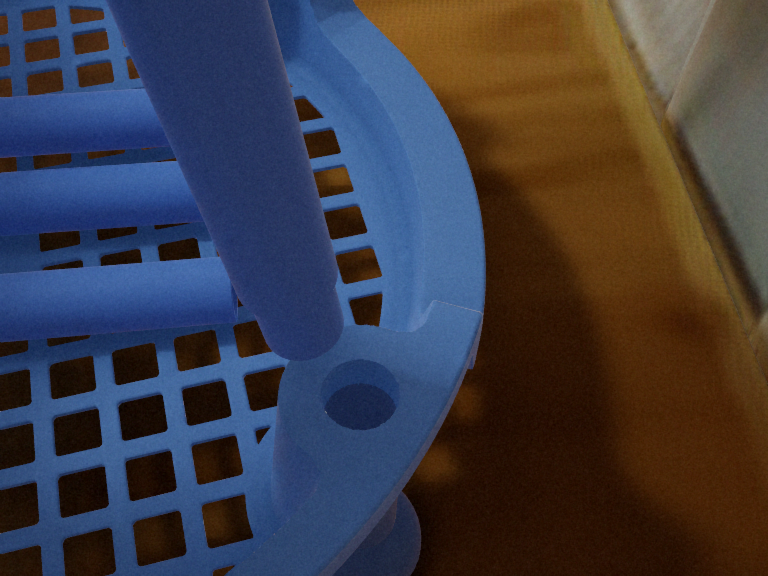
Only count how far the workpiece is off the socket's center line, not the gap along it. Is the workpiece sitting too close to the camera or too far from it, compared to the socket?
Too far
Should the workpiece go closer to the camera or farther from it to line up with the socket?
Closer
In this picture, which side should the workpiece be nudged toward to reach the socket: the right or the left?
It should be nudged toward the right.
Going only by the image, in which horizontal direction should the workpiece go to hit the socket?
Rightward
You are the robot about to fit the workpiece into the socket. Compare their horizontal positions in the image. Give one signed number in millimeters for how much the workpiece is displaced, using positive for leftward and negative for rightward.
+12.1 mm
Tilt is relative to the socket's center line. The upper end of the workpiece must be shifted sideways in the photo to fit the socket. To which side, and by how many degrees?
Right, 8°
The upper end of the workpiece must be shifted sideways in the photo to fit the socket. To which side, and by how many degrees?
Right, 8°
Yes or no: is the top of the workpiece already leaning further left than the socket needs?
yes
